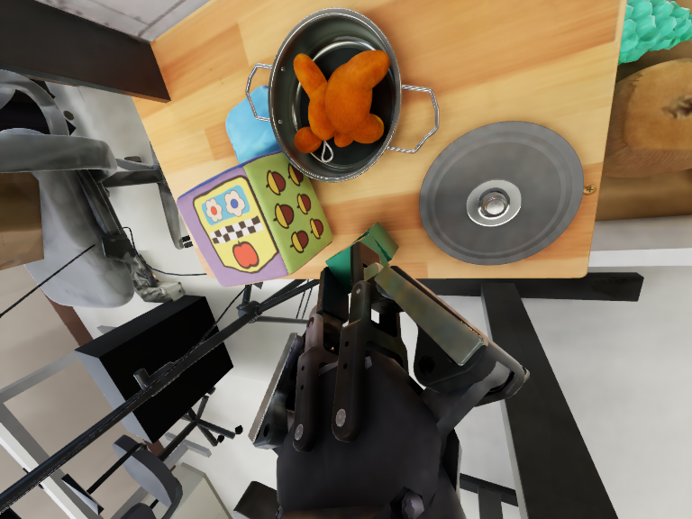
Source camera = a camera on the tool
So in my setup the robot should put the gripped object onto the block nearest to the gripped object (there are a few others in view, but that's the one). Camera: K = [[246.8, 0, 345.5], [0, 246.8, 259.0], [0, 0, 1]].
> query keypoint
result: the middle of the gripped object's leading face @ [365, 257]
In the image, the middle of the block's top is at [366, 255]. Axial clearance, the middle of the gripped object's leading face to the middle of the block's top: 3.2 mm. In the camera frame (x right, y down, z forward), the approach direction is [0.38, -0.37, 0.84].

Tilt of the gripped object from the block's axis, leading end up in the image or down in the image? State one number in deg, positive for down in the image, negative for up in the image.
3.4

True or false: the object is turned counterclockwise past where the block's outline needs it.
False

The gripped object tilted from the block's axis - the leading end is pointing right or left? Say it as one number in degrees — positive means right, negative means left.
1.4

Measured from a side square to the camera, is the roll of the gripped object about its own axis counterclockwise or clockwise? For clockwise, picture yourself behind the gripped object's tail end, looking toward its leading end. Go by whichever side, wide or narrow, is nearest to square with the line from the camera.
clockwise

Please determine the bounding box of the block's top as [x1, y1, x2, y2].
[342, 230, 392, 278]

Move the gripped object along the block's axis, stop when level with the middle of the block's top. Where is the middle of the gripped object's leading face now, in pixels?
[366, 255]
